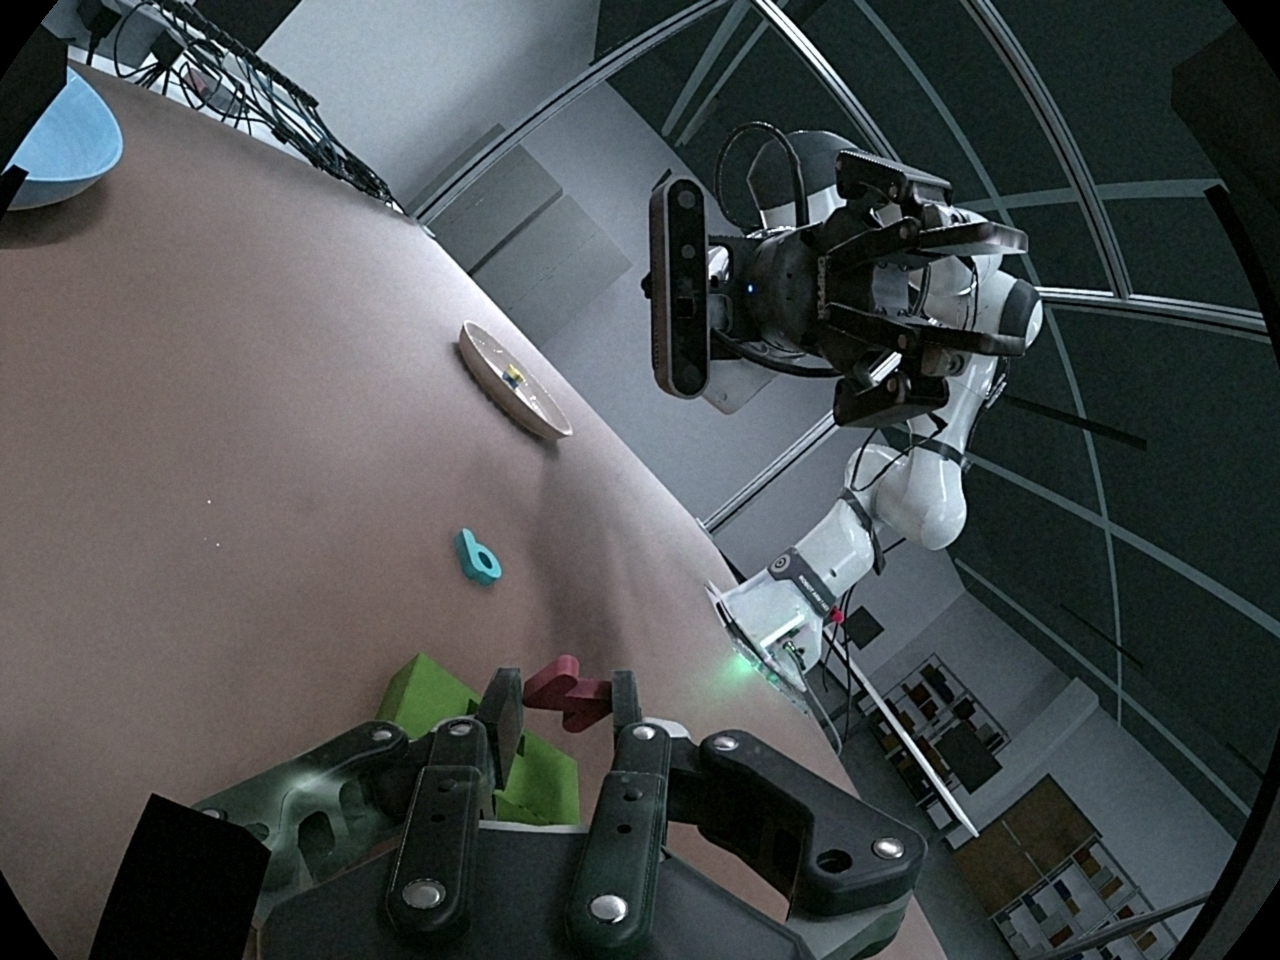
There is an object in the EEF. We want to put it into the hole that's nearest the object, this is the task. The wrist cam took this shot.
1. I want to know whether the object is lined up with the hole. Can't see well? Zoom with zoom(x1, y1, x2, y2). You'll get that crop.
zoom(380, 560, 620, 800)
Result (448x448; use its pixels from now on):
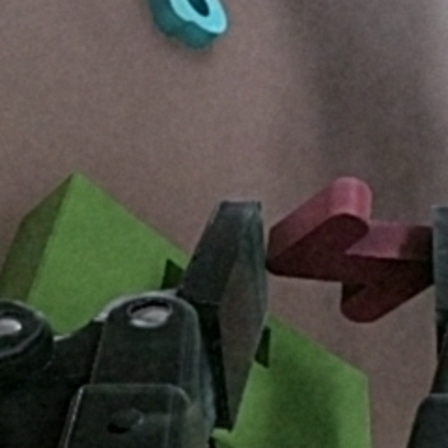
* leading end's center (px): (313, 282)
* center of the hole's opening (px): (217, 314)
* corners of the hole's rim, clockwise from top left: (167, 257), (270, 328), (268, 369), (158, 297)
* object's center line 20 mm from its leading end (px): (388, 229)
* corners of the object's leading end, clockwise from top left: (264, 235), (363, 292), (361, 327), (259, 271)
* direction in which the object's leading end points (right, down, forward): [-0.71, 0.65, 0.27]
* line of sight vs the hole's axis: 54°
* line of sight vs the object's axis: 50°
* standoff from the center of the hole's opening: 24.8 mm
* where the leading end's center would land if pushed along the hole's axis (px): (222, 345)
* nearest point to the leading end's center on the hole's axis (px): (305, 251)
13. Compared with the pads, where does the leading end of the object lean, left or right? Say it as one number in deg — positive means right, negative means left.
-44
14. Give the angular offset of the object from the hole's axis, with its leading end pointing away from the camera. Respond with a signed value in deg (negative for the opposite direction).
+9
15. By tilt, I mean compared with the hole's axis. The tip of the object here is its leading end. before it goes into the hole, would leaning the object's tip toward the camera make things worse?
no
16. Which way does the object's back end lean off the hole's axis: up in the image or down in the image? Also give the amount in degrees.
0°
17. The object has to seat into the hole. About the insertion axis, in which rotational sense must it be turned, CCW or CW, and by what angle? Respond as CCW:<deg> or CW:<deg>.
CW:2
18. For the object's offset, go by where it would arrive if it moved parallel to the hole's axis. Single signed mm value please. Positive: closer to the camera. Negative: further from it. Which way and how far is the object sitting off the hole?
4.6
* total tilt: 9°
